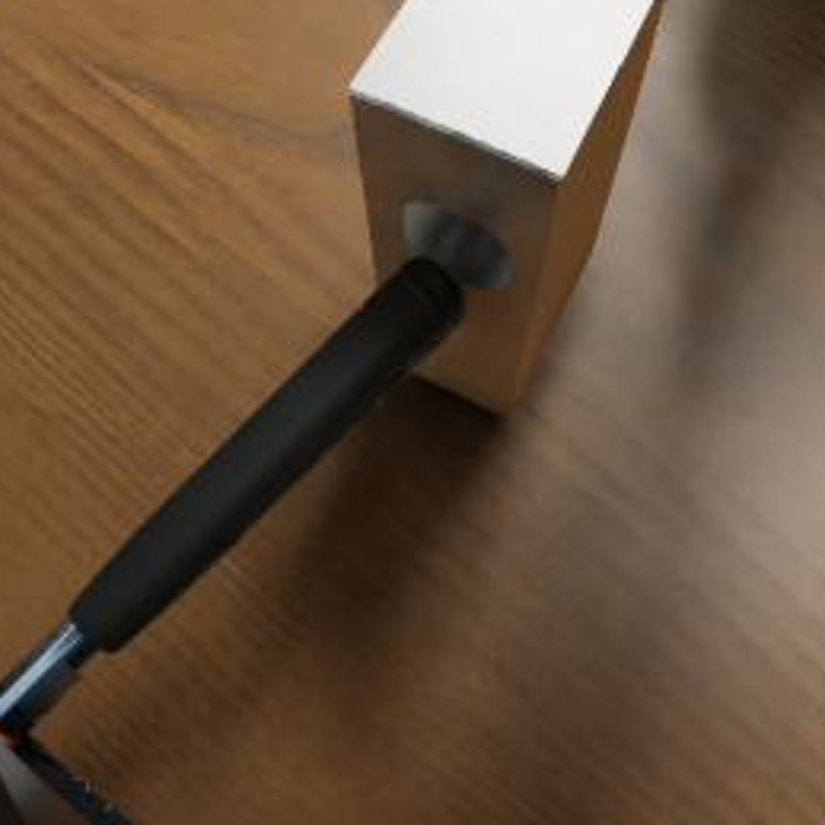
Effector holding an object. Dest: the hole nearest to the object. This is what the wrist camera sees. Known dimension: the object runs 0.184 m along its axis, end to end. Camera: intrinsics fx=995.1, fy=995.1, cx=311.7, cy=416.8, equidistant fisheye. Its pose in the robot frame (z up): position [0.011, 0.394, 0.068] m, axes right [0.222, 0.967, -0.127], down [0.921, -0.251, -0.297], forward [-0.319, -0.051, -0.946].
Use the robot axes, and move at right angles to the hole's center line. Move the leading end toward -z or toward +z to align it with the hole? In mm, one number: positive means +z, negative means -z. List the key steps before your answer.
Move to the right ≈ -1.4 mm, along [0.66, 0.72, -0.21]
Move away from the viewer ≈ -5.8 mm, along [-0.14, -0.16, -0.98]
z: -1.4 × -0.21 + -5.8 × -0.98 = 6.0 mm
Answer: +6.0
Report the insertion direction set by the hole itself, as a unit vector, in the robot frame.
[-0.74, 0.68, 0.00]
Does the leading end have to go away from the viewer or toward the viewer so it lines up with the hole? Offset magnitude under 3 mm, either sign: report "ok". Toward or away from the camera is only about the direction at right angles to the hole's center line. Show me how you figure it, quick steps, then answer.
Leading end at (450, 276), hole at (455, 248)
Gap along the axis ≈ 2.1 mm
Pushed straight in, it lands at (456, 265)
Its miss has a component of 14.9 px away from the viewer
Scale that way ≈ 2.56 px/mm
Offset = 14.9 / 2.56 = 5.8 mm
Answer: toward
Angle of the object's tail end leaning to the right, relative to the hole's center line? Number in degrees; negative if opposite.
-16
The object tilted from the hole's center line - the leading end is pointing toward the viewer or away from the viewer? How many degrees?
toward, 14°
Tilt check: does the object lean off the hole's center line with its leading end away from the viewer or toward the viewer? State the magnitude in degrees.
toward, 14°
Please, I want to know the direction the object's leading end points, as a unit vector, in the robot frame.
[-0.48, 0.86, 0.16]
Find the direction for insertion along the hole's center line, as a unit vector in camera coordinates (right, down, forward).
[0.49, -0.85, 0.20]
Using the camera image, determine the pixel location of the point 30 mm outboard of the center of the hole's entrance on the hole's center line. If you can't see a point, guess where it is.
(362, 414)
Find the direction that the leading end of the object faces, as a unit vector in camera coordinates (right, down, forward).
[0.71, -0.70, -0.05]
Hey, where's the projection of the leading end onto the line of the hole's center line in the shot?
(449, 259)
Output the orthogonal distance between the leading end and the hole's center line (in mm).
6.0 mm
